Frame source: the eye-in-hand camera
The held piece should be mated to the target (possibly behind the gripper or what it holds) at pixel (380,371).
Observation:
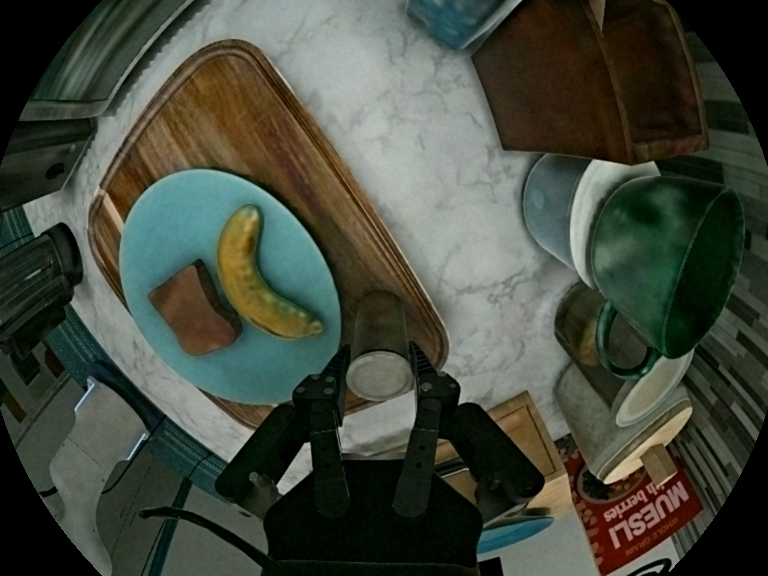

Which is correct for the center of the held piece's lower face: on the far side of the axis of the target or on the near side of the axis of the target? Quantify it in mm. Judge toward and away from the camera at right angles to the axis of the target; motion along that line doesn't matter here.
Far side, 1 mm
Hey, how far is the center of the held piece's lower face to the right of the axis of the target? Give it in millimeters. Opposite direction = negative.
0
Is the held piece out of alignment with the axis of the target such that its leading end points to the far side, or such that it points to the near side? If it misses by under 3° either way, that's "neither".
neither
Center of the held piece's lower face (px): (379, 375)
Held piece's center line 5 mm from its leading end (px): (379, 380)
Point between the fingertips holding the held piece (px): (379, 347)
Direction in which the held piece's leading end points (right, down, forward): [-0.01, -0.47, 0.88]
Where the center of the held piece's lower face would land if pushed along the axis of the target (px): (379, 372)
